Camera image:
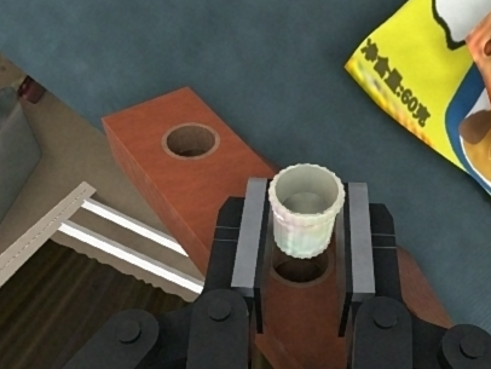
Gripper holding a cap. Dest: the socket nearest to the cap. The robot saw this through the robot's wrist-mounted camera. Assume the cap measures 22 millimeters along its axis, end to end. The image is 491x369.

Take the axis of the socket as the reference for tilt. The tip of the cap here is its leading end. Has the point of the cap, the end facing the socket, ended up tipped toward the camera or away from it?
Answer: Away from it

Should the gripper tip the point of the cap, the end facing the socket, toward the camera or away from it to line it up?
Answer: Toward the camera

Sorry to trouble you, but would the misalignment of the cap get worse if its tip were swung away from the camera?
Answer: Yes

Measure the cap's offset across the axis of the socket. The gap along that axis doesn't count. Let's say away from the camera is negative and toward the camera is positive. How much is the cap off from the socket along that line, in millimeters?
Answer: +2 mm

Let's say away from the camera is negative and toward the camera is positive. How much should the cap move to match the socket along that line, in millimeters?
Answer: -2 mm

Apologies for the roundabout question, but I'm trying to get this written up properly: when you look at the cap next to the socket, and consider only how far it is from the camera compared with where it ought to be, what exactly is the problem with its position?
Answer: It's too close to the camera
